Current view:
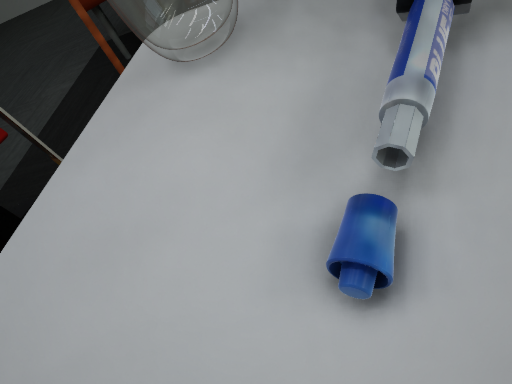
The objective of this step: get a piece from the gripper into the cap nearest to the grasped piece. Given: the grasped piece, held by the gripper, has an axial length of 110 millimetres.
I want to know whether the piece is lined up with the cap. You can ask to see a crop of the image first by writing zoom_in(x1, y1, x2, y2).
zoom_in(292, 60, 512, 280)
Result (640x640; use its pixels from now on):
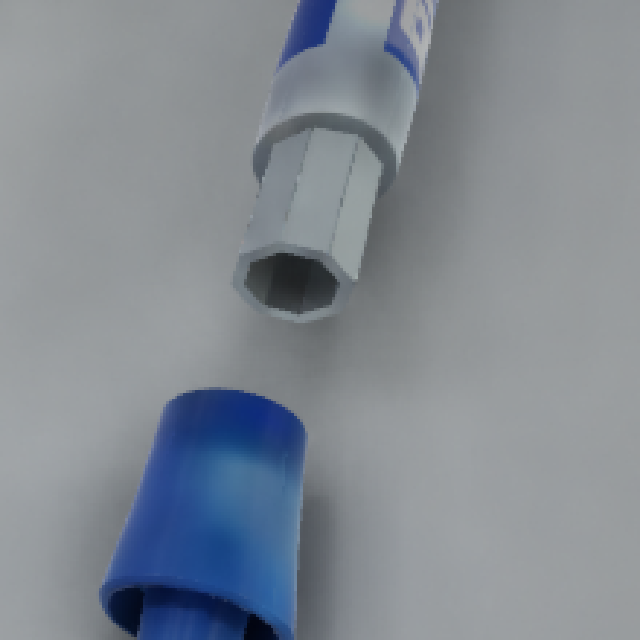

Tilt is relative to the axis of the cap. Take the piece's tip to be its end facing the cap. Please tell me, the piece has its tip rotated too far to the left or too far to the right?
Too far to the left.

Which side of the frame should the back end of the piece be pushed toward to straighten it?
Left

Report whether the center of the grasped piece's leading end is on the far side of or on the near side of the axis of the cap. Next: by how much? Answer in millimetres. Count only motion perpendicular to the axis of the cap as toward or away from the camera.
10.2 mm to the near side

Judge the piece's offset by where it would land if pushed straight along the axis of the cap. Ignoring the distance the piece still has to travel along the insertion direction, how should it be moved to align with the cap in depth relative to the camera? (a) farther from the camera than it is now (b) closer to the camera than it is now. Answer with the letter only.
a
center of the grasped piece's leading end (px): (290, 284)
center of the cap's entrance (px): (232, 430)
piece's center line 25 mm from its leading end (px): (332, 131)
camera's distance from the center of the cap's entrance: 11.5 cm
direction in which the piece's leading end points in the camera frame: [-0.39, 0.79, -0.47]
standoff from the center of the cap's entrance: 13.4 mm
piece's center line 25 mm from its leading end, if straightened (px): (319, 131)
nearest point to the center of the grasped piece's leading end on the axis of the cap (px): (251, 337)
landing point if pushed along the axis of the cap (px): (272, 382)
